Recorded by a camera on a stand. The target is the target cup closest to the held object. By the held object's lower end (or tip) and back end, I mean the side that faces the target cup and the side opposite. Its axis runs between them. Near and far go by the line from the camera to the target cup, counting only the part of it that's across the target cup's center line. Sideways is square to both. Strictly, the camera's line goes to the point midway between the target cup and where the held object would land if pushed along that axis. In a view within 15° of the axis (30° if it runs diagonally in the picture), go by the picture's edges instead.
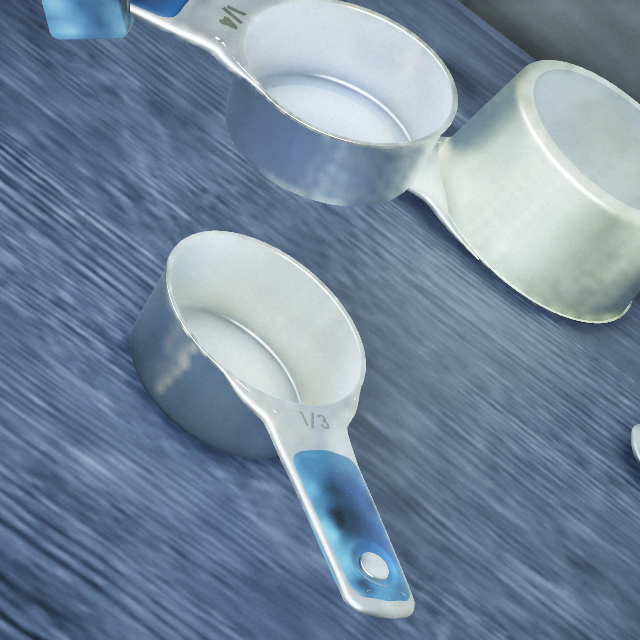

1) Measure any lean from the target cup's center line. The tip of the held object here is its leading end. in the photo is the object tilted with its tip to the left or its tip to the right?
right

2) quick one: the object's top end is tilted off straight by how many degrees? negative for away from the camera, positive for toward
+7°

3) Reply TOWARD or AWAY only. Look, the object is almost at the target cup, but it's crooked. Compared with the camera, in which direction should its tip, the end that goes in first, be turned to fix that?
TOWARD

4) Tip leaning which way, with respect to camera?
Away from the camera.

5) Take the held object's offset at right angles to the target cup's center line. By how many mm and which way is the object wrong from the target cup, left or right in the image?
19 mm left

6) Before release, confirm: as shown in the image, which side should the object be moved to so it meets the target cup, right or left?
Right

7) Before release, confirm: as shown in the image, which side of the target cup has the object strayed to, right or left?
Left
